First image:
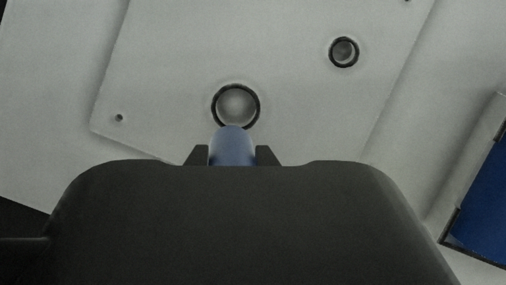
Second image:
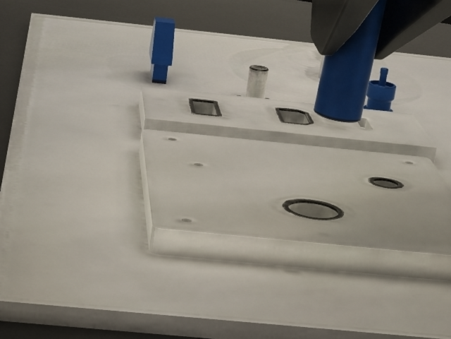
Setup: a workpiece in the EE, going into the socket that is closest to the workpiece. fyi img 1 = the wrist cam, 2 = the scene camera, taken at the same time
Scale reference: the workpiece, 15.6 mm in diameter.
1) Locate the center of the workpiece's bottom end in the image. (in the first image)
[231, 145]
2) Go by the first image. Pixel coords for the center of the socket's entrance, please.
[235, 108]
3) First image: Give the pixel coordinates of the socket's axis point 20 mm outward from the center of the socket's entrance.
[233, 119]
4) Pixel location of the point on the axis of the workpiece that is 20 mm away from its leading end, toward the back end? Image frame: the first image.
[231, 163]
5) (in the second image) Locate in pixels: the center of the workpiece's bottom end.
[337, 115]
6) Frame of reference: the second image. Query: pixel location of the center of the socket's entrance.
[313, 209]
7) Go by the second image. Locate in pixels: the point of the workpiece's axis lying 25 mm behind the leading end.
[352, 40]
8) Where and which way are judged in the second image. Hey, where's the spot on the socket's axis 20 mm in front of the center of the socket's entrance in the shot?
[322, 152]
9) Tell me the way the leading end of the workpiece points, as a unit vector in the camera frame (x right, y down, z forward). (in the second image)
[-0.18, 0.95, 0.27]
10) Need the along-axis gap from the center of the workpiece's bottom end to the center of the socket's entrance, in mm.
34.2 mm
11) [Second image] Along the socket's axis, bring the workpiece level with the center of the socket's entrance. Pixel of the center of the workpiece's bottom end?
[321, 215]
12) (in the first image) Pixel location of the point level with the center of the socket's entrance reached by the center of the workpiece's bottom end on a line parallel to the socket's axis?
[235, 122]
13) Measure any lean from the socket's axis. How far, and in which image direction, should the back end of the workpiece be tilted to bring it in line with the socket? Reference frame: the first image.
3° to the left
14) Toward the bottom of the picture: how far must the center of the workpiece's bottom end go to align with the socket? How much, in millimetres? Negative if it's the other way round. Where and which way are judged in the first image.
-6.1
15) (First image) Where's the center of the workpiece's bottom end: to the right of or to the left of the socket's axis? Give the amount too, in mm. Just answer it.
left, 0.4 mm
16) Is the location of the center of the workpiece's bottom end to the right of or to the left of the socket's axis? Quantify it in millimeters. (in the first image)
left, 0.4 mm
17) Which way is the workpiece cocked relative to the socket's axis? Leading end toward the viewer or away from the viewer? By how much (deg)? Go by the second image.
toward, 1°
